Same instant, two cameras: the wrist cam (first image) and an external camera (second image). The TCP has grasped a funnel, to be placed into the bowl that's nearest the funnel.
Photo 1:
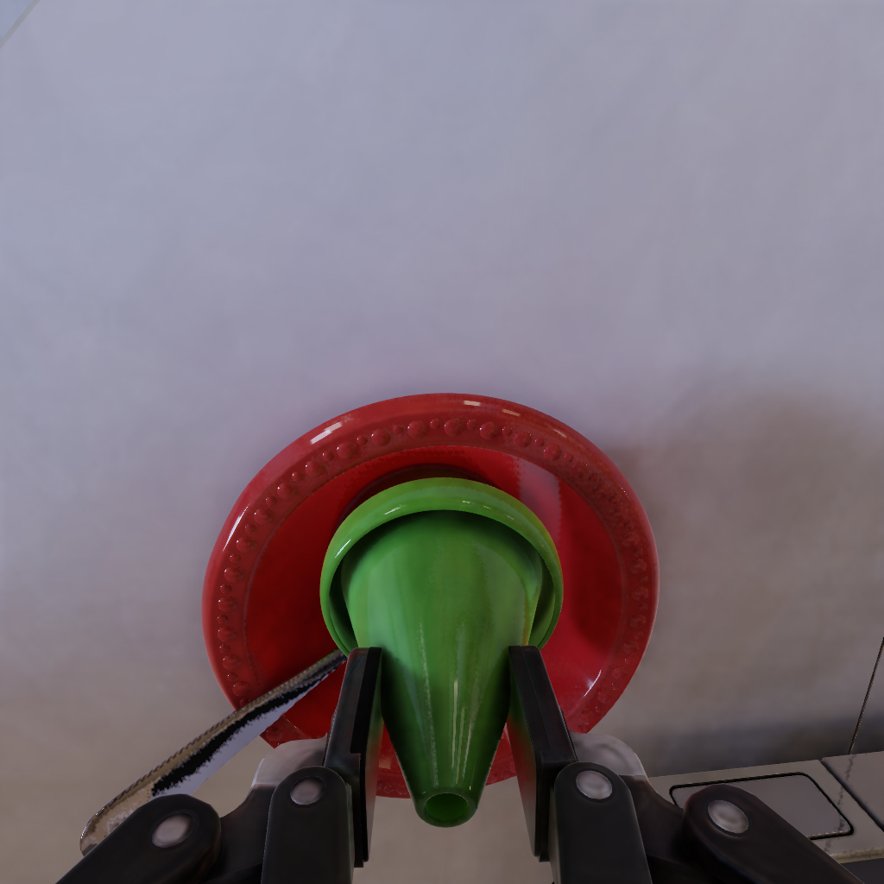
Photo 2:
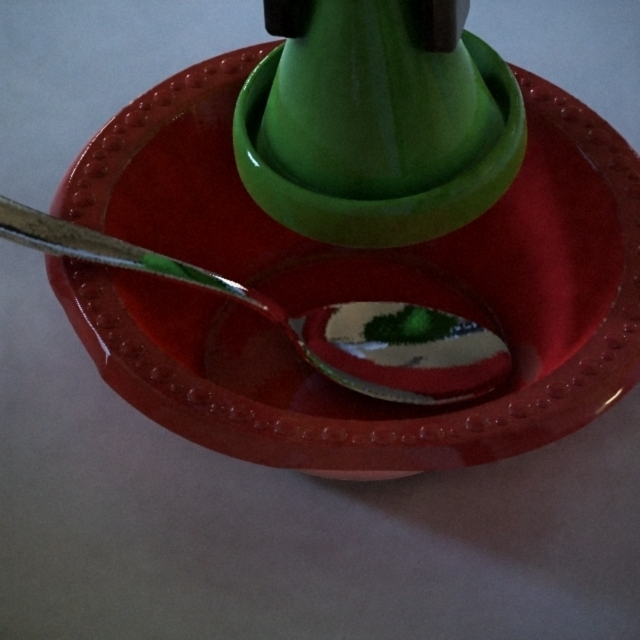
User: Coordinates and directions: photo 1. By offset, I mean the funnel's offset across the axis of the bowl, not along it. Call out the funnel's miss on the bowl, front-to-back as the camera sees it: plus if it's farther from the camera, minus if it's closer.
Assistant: -21.9 mm

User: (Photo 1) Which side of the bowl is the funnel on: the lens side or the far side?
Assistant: the lens side

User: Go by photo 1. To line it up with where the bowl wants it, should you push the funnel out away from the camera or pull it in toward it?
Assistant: Push out

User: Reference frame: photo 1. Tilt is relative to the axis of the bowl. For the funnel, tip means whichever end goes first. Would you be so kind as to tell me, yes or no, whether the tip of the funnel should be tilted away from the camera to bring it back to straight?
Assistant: Yes

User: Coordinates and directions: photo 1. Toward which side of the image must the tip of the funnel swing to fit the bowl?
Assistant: Left
